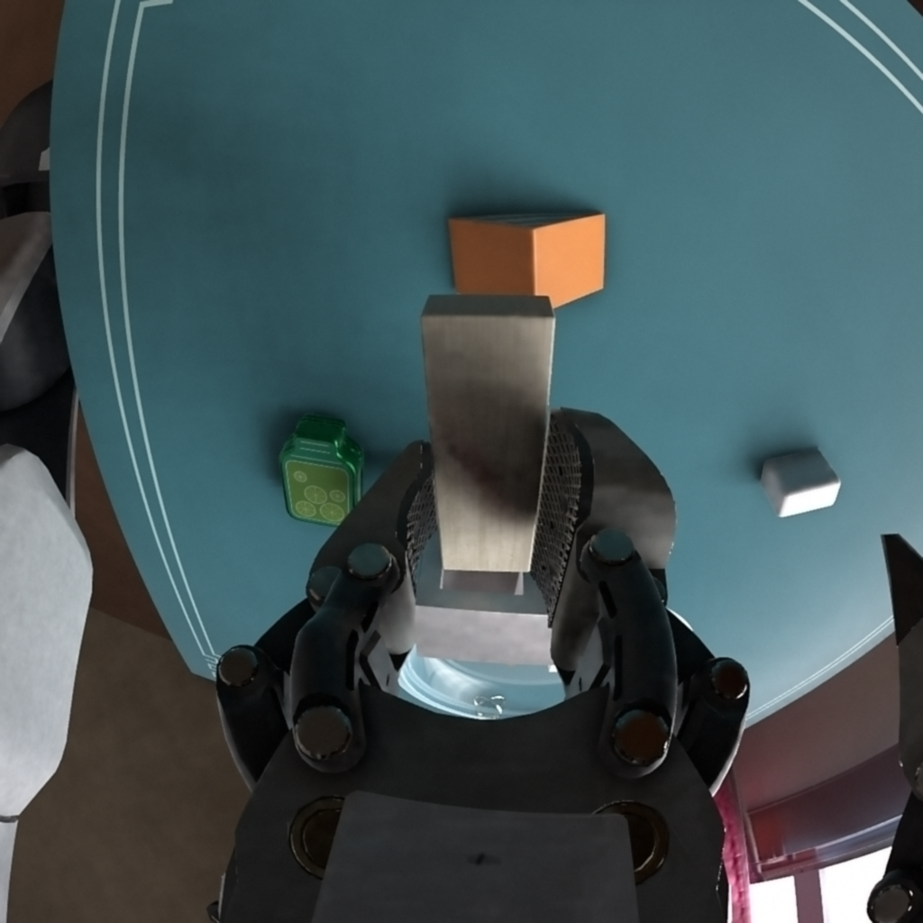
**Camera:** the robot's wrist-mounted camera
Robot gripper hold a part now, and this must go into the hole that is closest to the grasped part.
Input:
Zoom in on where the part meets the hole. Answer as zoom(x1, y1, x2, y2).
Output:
zoom(330, 290, 710, 670)
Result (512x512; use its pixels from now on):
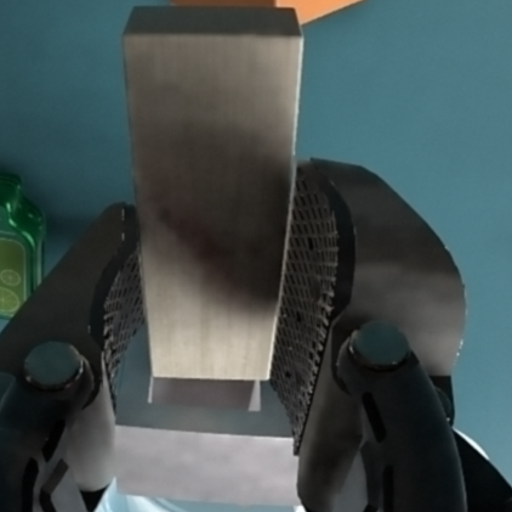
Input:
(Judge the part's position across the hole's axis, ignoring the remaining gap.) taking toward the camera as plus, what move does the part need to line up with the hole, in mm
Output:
-2 mm
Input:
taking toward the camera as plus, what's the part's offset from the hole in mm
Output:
+2 mm
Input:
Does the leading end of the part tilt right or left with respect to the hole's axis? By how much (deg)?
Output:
5° right
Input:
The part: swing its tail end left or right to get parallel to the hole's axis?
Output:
right
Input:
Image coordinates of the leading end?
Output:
[211, 357]
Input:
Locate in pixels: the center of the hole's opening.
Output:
[205, 384]
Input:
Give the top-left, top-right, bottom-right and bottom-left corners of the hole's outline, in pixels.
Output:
[153, 358], [259, 366], [260, 411], [148, 402]
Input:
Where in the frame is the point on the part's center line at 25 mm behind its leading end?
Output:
[211, 290]
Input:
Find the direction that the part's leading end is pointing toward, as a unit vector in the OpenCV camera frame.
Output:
[0.03, 0.76, 0.64]
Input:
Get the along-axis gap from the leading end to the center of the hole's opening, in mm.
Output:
15
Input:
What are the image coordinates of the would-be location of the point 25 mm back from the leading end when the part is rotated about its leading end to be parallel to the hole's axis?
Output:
[220, 290]
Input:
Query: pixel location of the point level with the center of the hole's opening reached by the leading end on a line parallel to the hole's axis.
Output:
[206, 389]
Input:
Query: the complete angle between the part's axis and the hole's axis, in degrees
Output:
5
